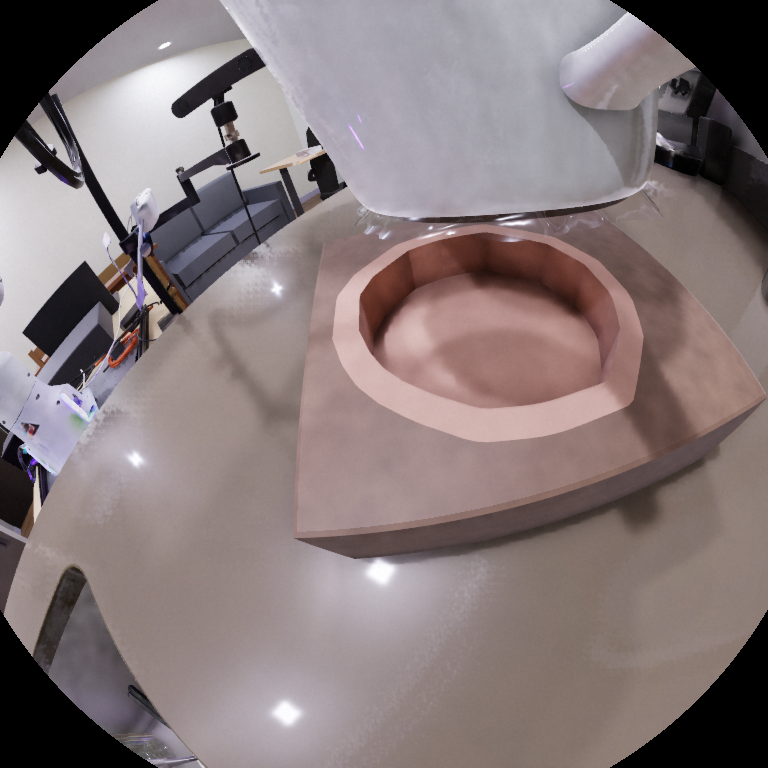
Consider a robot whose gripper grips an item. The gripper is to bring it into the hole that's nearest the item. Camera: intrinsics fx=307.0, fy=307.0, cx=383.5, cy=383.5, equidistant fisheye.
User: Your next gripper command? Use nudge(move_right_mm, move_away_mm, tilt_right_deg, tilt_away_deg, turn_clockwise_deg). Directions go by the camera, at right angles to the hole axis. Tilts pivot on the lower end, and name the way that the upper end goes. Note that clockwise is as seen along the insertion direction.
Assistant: nudge(-3.7, -7.5, 8, -2, 0)
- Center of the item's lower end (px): (504, 178)
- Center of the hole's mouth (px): (492, 292)
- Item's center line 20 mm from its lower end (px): (487, 104)
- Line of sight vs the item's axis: 76°
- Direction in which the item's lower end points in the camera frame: [0.33, 0.63, 0.71]
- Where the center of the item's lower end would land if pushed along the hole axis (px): (504, 279)
